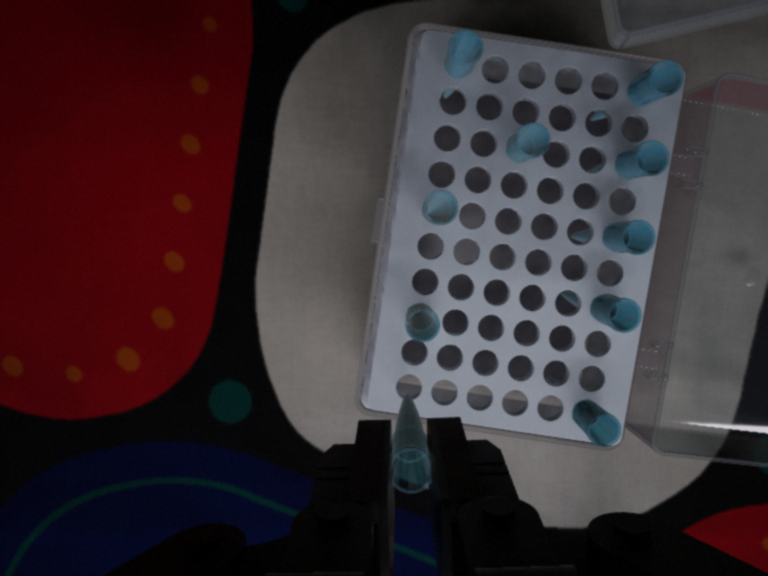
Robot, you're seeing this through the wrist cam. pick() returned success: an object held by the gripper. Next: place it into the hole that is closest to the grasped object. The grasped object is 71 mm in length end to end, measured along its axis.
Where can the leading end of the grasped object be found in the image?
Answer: (407, 396)
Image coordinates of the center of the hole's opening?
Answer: (409, 386)
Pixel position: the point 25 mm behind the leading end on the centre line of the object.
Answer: (408, 415)
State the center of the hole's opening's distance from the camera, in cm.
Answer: 22.2 cm
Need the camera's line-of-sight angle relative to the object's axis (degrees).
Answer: 12
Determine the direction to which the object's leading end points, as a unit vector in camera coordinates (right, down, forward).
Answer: [0.02, -0.06, 1.00]
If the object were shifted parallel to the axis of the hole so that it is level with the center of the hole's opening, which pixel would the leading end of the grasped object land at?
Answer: (407, 392)
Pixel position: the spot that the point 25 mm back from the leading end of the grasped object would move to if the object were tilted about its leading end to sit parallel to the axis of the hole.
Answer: (409, 417)
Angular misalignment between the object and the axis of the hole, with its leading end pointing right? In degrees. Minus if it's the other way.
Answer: 1
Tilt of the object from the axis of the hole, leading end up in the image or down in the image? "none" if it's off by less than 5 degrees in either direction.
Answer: none
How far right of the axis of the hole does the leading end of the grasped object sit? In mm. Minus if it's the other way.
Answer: -0.6
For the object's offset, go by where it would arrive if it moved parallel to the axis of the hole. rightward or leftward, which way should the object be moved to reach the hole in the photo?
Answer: rightward
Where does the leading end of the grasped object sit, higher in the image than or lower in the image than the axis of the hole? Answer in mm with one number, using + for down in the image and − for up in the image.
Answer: 1.8
